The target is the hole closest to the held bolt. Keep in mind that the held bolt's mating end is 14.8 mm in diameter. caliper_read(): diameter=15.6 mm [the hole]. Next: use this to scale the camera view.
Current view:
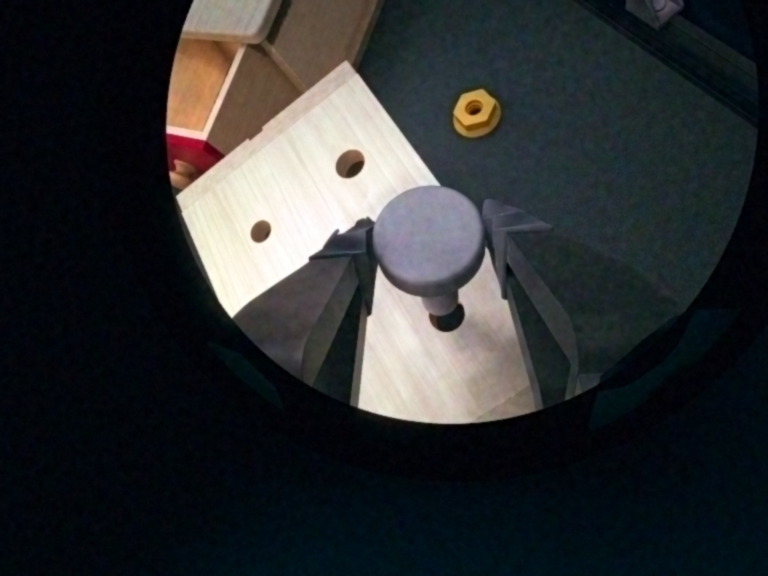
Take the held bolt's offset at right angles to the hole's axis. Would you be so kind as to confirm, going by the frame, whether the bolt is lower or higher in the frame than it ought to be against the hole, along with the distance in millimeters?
Higher, 2.0 mm
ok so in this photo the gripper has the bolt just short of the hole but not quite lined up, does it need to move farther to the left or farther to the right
farther to the left
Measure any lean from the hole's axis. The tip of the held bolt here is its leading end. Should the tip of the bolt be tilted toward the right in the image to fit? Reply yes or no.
yes
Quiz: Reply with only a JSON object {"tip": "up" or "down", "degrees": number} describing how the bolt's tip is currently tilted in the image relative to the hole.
{"tip": "down", "degrees": 7}
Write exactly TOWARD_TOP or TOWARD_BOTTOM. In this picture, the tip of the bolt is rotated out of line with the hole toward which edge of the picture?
TOWARD_BOTTOM
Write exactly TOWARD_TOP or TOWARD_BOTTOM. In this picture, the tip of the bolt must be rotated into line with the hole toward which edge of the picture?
TOWARD_TOP
